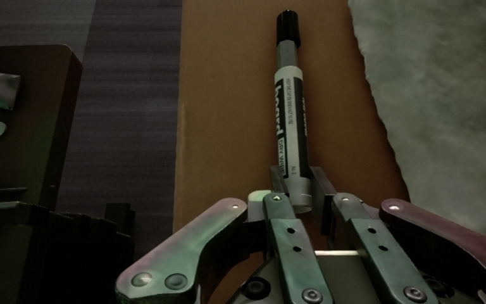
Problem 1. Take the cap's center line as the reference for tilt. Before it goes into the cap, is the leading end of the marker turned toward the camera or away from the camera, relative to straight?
away

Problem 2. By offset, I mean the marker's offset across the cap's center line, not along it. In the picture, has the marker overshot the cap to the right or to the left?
It has overshot to the left.

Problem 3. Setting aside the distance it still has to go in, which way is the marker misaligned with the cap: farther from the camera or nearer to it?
Nearer

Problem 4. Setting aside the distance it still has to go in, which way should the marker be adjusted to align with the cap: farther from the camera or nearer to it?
Farther
